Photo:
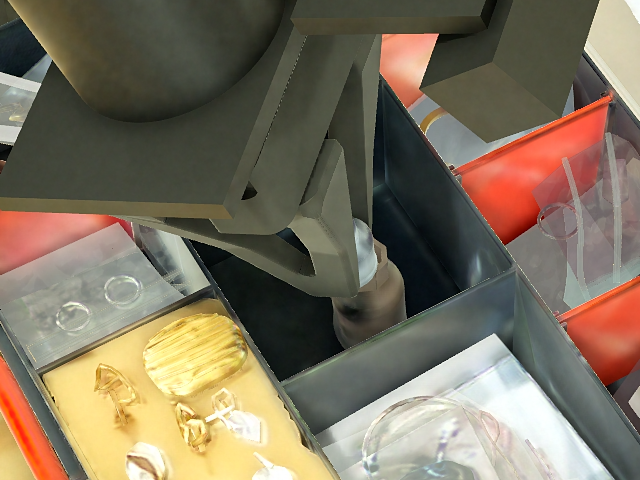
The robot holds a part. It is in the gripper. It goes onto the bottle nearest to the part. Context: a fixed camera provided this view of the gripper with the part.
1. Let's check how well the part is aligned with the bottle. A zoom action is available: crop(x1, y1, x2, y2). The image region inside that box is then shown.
crop(260, 190, 420, 350)
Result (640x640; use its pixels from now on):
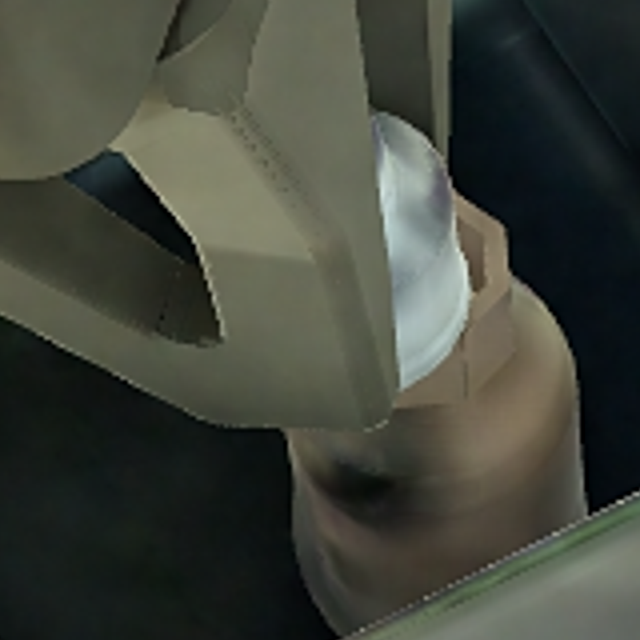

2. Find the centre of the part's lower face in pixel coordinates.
(343, 302)

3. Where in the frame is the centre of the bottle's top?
(419, 264)

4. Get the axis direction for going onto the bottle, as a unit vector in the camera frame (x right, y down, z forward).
[0.05, 0.55, 0.83]

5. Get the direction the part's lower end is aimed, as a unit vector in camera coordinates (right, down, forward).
[0.05, 0.54, 0.84]

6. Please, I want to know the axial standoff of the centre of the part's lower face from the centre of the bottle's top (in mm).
2

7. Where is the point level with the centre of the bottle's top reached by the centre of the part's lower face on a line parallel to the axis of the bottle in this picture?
(344, 320)

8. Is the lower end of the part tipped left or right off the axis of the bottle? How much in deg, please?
0°

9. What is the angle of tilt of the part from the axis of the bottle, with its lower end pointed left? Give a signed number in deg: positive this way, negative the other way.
0

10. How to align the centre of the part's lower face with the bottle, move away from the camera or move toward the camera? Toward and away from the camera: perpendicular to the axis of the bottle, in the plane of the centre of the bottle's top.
away

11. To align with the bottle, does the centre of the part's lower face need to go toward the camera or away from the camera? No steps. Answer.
away

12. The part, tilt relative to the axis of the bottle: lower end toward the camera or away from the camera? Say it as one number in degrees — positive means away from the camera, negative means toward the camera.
1
